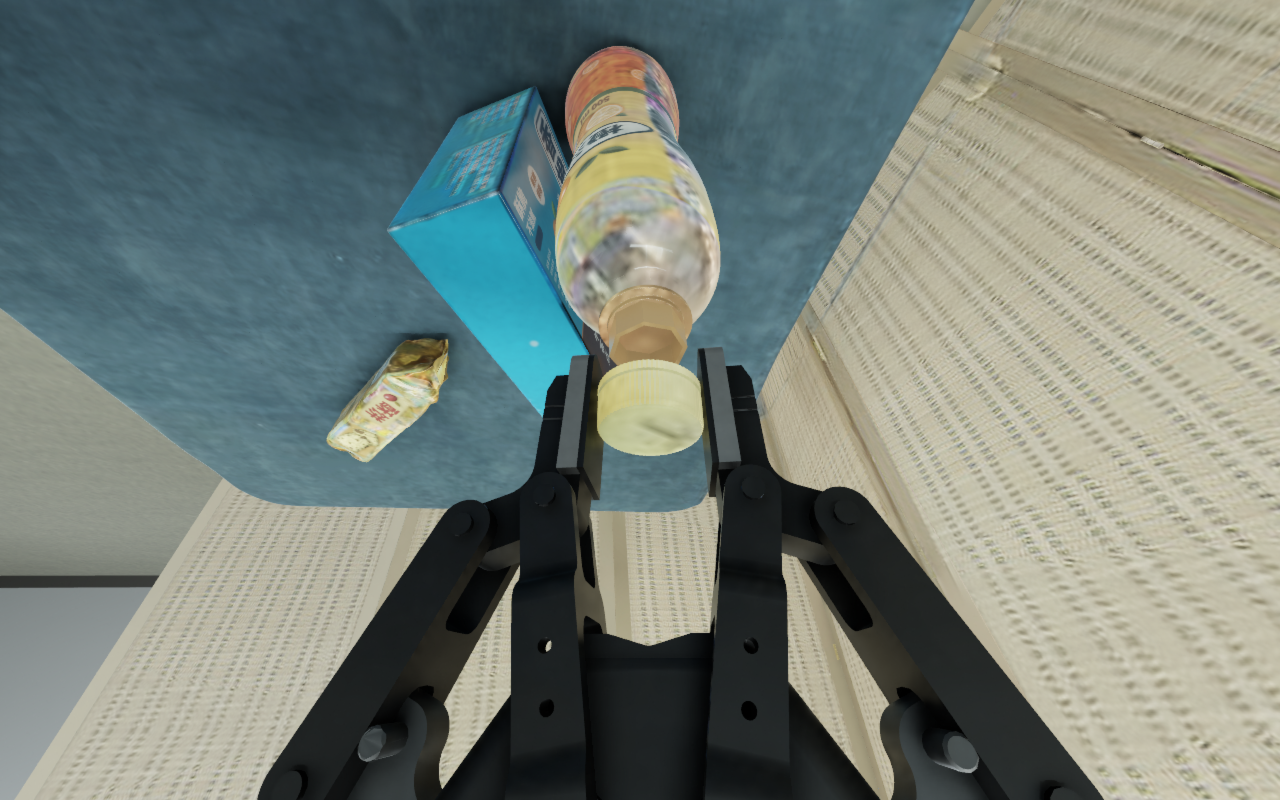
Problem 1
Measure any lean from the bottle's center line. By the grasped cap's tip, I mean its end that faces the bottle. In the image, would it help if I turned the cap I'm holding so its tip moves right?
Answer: No

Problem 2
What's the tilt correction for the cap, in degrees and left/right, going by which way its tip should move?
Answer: 4° left

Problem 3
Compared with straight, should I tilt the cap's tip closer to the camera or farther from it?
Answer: Farther from the camera.

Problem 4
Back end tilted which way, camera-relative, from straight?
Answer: Away from the camera.

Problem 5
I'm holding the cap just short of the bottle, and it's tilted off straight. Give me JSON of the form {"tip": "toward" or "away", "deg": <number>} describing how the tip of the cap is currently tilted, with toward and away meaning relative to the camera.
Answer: {"tip": "toward", "deg": 4}
